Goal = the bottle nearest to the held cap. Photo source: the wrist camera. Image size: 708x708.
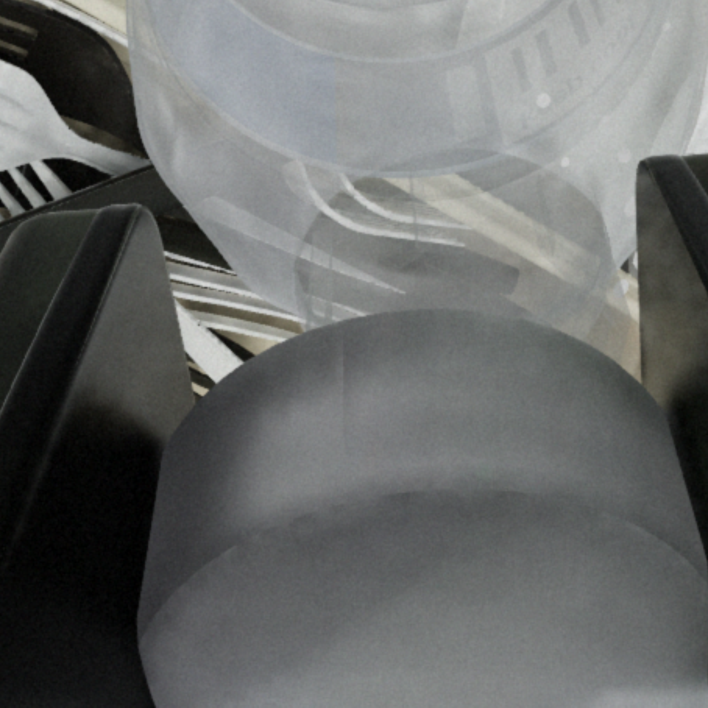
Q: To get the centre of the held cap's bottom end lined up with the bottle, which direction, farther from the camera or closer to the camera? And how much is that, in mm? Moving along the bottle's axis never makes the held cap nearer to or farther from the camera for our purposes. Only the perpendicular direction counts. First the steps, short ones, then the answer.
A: Leading end at [419, 496], bottle at [463, 362]
Gap along the axis ≈ 17.8 mm
Pushed straight on, it lands at [401, 288]
Its miss has a component of 80.7 px closer to the camera
Scale that way ≈ 10.65 px/mm
Offset = 80.7 / 10.65 = 7.6 mm
Answer: farther, 7.6 mm

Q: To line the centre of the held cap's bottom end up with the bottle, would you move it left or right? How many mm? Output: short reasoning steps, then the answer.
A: Leading end at [419, 496], bottle at [463, 362]
Gap along the axis ≈ 17.8 mm
Pushed straight on, it lands at [401, 288]
Its miss has a component of 53.3 px left
Scale that way ≈ 14.29 px/mm
Offset = 53.3 / 14.29 = 3.7 mm
Answer: right, 3.7 mm

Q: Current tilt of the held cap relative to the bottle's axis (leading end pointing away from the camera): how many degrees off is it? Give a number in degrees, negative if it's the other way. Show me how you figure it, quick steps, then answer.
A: If it were straight, the held cap would be seen about 50° from end-on
It's seen about 50° from end-on
Its tail end leans 50 - 50 = 0°
Answer: 0
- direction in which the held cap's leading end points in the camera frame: [-0.08, -0.55, 0.83]
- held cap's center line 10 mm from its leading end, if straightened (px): [432, 656]
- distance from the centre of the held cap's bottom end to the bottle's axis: 8.4 mm
